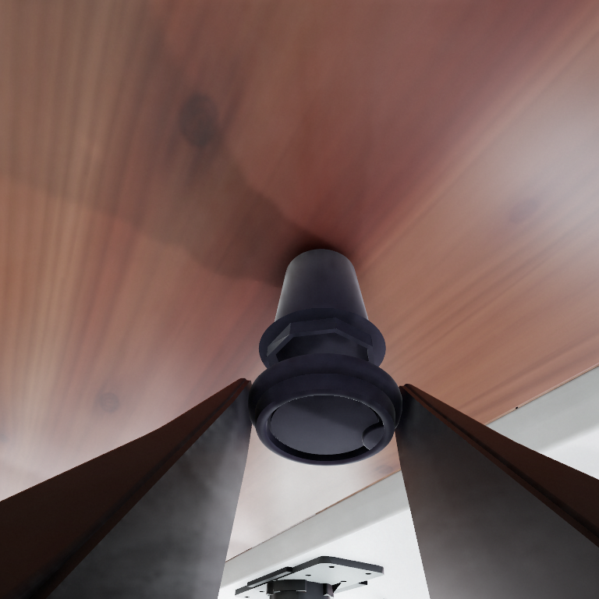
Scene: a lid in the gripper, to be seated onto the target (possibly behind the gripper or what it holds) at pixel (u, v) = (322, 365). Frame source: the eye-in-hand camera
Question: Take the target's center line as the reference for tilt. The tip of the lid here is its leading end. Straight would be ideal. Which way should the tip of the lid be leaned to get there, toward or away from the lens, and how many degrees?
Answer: Toward the lens, 4°

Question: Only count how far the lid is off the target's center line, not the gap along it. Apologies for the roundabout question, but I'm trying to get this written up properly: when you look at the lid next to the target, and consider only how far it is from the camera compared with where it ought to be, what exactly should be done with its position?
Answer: Move it farther from the camera

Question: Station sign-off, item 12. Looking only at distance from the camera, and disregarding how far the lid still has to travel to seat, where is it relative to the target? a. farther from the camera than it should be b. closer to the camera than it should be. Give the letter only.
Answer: b
